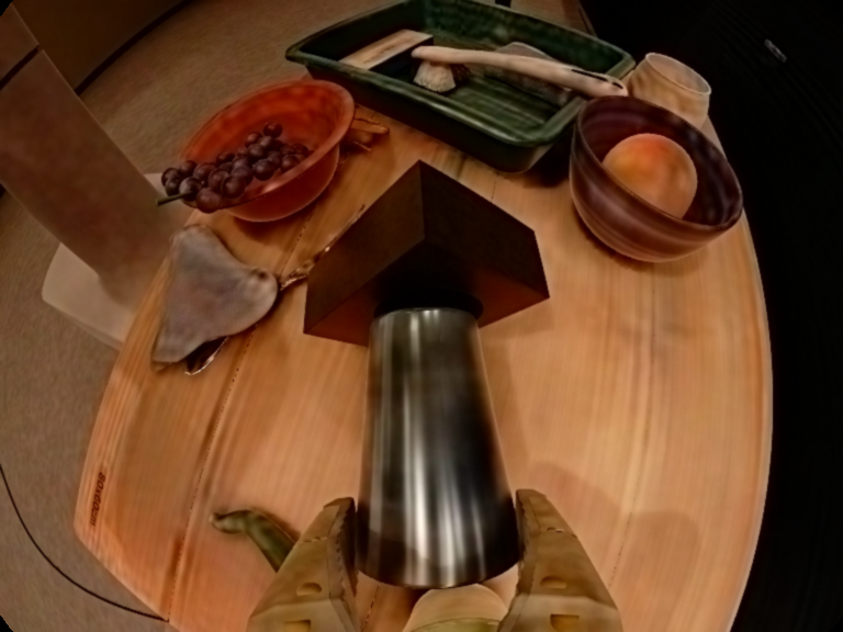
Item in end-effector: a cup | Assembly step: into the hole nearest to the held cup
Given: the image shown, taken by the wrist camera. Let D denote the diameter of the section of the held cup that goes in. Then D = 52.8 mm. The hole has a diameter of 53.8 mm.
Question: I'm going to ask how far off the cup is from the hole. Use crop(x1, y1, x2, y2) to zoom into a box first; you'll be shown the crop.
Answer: crop(160, 132, 660, 632)
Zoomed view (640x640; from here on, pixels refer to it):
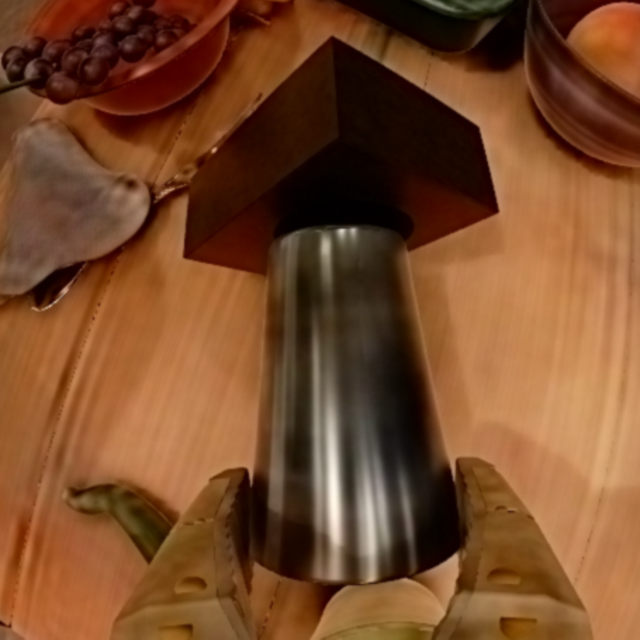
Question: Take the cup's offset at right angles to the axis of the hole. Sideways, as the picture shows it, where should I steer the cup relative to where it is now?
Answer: Further right
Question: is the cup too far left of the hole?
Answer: yes
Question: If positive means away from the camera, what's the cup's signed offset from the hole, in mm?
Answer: -10.0 mm
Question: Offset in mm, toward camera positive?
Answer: 10.0 mm
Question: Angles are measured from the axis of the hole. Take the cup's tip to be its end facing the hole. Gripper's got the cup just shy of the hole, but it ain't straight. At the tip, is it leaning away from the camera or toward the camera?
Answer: Toward
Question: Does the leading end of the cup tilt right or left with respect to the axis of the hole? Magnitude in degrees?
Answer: 0°
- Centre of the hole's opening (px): (344, 234)
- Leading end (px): (336, 241)
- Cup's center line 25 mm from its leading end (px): (340, 311)
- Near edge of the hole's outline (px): (342, 201)
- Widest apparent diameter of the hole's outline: 141 px
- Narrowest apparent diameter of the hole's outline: 56 px
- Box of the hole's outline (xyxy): [273, 201, 414, 258]
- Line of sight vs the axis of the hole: 67°
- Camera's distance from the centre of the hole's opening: 17.4 cm
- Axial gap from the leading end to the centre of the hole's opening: 7.1 mm
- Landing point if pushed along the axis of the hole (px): (335, 223)
